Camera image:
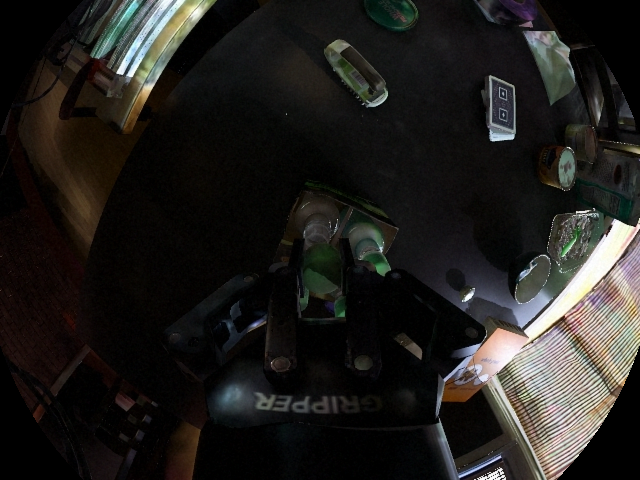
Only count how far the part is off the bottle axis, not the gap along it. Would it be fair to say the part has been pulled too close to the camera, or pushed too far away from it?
pulled
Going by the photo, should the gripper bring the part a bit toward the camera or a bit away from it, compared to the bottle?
A bit away from the camera, 2.2 mm.
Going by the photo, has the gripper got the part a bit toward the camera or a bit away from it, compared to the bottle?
A bit toward the camera, 2.2 mm.
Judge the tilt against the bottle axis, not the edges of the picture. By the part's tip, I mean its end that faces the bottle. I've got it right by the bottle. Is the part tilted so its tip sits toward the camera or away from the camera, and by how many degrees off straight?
Tip toward the camera, 4°
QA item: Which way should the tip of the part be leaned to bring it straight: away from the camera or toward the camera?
The tip should be leaned 4° away from the camera.
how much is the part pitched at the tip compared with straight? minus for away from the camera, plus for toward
+4°
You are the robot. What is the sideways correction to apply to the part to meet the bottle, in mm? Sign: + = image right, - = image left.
-4.2 mm
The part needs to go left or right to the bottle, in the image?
Left
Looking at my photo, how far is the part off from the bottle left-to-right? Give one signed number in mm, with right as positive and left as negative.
+4.2 mm
